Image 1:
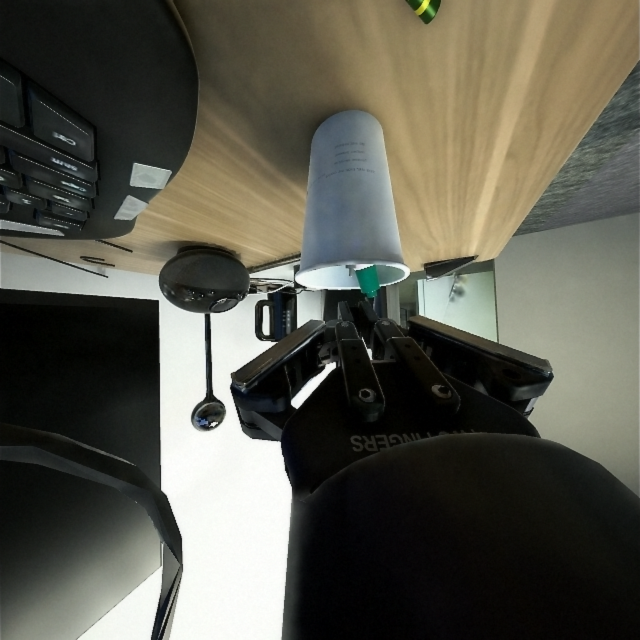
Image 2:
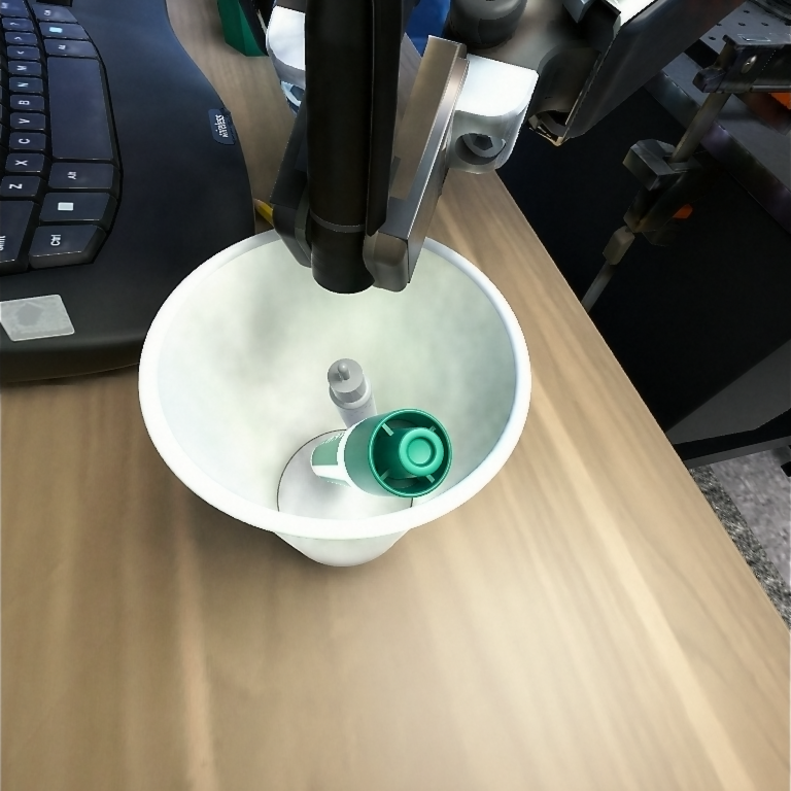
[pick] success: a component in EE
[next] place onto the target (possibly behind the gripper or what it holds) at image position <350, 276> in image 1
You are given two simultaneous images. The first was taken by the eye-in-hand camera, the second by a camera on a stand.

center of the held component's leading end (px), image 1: [351, 308]
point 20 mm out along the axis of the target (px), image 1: [351, 300]
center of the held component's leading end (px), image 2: [344, 271]
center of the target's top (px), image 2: [342, 365]
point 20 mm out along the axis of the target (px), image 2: [342, 307]
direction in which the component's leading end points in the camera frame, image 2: [-0.11, 0.56, 0.82]
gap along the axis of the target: 26.4 mm
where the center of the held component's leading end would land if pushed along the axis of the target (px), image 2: [344, 354]
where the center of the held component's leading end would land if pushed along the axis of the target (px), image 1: [350, 275]

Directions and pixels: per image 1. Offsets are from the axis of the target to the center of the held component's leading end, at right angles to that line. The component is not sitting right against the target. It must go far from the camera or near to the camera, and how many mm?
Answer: Far from the camera, by 3.1 mm.

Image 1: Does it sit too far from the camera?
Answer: No.

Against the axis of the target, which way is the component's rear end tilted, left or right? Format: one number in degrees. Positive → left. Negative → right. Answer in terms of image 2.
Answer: -0.8

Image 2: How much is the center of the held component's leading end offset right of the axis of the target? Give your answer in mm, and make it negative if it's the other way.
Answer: 0.5
